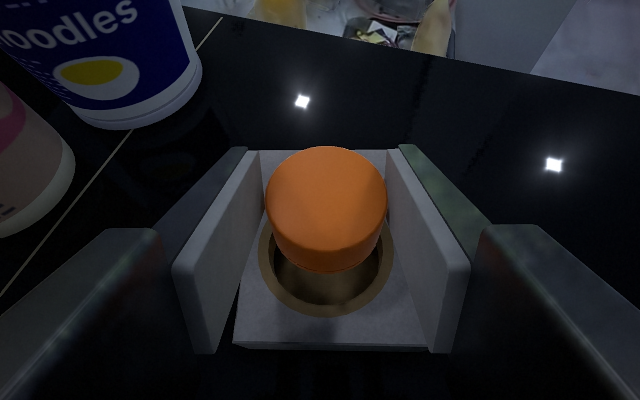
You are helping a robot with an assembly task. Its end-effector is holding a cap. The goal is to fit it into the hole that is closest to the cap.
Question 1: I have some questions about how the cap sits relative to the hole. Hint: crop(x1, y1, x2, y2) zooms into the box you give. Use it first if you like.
crop(210, 160, 430, 380)
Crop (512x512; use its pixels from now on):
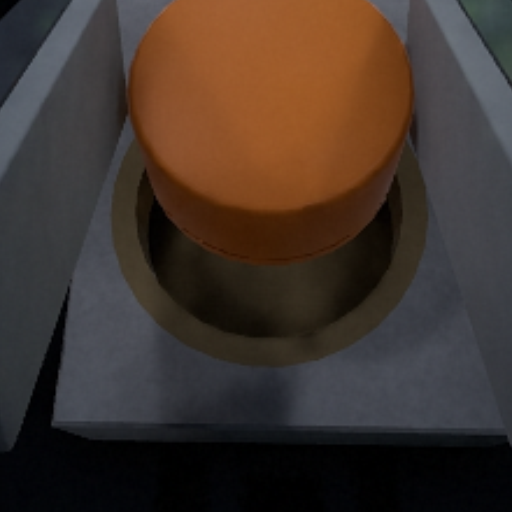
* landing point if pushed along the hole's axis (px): (271, 175)
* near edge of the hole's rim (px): (274, 338)
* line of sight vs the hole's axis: 20°
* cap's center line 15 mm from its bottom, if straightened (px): (268, 89)
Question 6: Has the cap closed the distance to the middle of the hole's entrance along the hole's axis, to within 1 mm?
no
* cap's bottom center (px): (270, 144)
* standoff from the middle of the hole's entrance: 10.7 mm
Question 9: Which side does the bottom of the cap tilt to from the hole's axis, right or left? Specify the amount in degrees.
left, 1°
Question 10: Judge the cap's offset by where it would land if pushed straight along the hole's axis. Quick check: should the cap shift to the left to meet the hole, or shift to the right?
It should shift to the left.
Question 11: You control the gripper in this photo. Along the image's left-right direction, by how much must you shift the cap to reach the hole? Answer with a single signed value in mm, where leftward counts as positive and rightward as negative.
+0.7 mm
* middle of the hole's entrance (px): (268, 201)
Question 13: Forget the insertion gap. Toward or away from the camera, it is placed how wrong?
Too far away from the camera
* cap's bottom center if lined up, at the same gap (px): (266, 171)
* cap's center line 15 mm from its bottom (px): (270, 88)
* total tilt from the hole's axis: 1°
